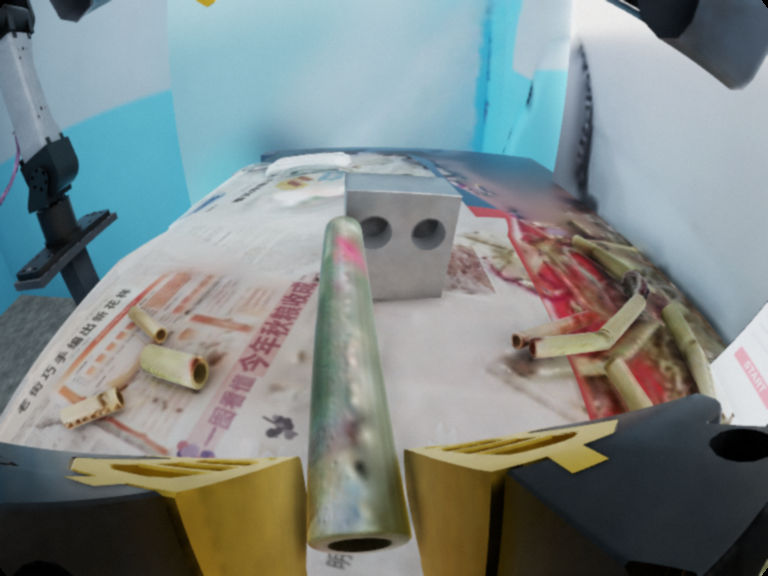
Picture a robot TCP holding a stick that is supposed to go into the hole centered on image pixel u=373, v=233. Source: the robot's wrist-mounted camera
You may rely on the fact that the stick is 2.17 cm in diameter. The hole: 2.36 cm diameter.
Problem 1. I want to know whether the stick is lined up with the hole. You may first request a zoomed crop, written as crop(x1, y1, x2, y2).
crop(280, 140, 440, 300)
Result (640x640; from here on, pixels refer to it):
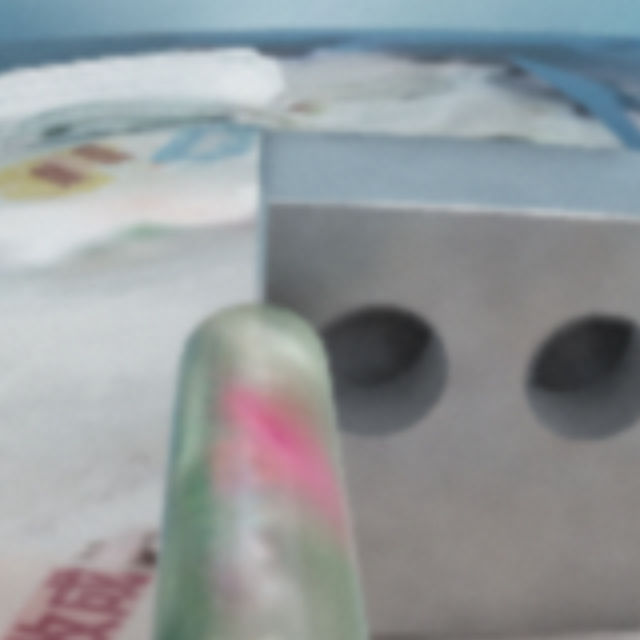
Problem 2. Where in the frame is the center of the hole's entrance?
[375, 372]
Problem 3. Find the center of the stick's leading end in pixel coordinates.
[252, 371]
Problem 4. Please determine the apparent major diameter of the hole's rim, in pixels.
147 px
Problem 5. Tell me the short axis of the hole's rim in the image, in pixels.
131 px
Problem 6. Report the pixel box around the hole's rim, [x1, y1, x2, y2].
[302, 304, 448, 437]
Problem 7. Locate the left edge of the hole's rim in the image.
[302, 383]
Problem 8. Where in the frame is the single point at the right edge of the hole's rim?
[448, 362]
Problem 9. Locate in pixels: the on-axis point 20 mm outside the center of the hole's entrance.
[389, 430]
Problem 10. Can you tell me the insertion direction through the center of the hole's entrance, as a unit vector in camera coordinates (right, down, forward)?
[-0.13, -0.57, 0.81]
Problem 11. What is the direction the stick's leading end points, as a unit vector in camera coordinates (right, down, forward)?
[-0.12, -0.53, 0.84]
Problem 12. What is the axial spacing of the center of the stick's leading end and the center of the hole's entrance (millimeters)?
15.4 mm
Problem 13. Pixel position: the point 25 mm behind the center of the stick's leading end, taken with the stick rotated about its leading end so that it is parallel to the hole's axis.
[256, 453]
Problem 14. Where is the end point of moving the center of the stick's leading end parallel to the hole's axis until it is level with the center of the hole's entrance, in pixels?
[250, 329]
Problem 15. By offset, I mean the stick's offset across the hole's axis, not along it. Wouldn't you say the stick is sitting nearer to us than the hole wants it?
Yes
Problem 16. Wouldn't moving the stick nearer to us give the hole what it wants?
No
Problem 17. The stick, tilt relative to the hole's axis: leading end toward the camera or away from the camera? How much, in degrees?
Away, 3°
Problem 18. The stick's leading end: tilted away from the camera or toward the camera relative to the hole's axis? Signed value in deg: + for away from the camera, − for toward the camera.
3
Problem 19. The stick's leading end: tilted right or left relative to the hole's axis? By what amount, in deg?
0°
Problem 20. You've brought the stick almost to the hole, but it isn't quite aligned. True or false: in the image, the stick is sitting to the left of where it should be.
True
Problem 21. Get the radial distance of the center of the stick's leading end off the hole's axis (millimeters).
21.5 mm
